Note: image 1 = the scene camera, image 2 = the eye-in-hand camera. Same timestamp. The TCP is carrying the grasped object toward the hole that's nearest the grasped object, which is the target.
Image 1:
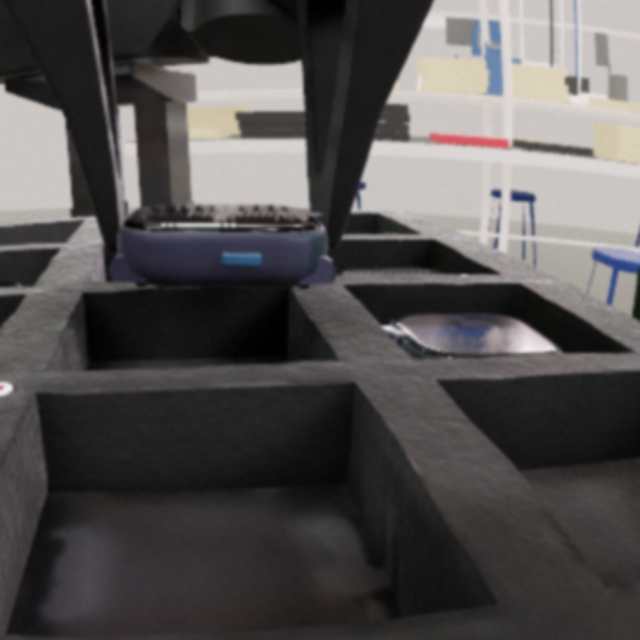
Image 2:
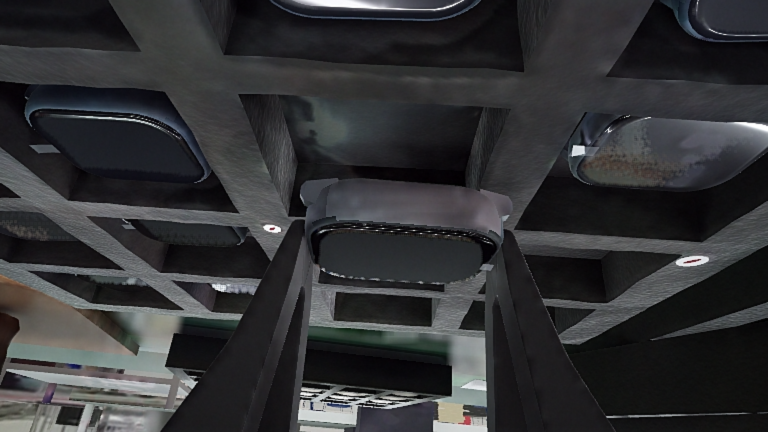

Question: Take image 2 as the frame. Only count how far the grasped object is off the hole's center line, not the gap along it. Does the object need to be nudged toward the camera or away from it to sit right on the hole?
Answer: Away from it

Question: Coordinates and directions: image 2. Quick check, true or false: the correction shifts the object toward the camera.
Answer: False
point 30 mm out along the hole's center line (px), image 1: x=184, y=191
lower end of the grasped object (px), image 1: x=221, y=275
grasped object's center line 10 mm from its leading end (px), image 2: x=400, y=244
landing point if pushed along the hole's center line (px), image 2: x=404, y=173
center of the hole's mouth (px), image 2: x=374, y=173
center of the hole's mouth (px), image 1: x=188, y=321
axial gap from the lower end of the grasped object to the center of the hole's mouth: 10.5 mm
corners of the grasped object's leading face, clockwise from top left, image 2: x=322, y=169, x=494, y=182, x=463, y=238, x=328, y=228
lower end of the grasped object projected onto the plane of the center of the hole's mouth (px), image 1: x=222, y=318
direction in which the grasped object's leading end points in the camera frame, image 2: [0.05, -0.90, 0.44]
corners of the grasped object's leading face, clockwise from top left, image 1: x=144, y=259, x=296, y=260, x=315, y=295, x=129, y=293

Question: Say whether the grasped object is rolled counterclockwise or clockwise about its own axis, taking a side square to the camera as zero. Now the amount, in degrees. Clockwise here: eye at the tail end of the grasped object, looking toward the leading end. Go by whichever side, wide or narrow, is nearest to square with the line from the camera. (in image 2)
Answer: clockwise, 5.0°
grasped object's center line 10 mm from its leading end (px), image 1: x=221, y=232
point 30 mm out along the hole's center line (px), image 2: x=364, y=280
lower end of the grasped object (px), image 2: x=402, y=208
